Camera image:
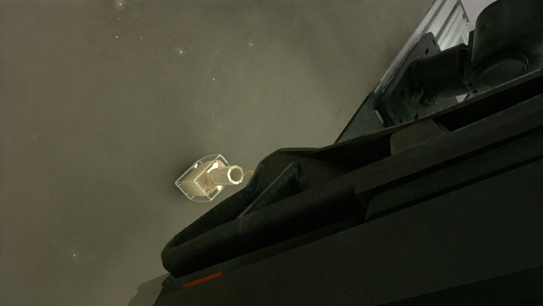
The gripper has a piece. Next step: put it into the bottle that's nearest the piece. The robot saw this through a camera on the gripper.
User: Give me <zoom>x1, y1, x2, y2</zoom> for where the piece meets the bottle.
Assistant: <zoom>200, 110, 300, 210</zoom>
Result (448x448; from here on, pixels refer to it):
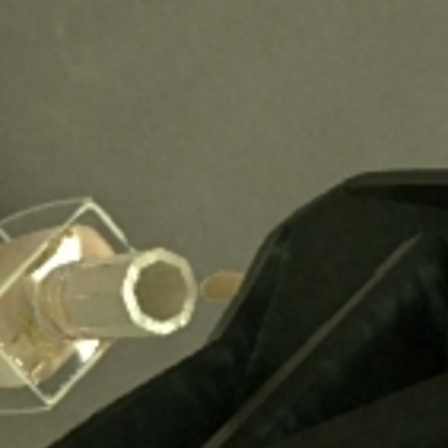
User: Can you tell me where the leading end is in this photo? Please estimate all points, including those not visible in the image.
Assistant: [207, 285]
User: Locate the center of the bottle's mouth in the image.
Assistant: [160, 291]
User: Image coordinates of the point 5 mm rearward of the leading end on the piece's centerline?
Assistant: [226, 287]
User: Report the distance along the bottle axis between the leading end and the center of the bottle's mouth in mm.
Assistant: 2.0 mm
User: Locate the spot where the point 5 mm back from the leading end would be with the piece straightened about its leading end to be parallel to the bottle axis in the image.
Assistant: [228, 283]
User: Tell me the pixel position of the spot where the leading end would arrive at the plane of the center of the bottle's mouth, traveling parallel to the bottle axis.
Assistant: [199, 286]
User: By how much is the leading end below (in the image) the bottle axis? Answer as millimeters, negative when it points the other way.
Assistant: 0.0
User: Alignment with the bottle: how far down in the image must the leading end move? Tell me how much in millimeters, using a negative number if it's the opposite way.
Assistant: 0.0
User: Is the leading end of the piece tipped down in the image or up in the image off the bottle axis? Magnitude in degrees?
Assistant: 5 degrees up
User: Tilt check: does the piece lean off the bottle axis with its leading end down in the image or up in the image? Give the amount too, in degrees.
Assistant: 5 degrees up
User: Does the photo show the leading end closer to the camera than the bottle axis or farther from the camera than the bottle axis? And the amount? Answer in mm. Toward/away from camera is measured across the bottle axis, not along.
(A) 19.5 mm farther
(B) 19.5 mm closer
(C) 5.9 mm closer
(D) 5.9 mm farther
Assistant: D
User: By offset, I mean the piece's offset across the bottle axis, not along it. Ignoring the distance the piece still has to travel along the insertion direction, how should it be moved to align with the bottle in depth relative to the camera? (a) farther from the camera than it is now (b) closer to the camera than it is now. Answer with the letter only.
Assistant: b
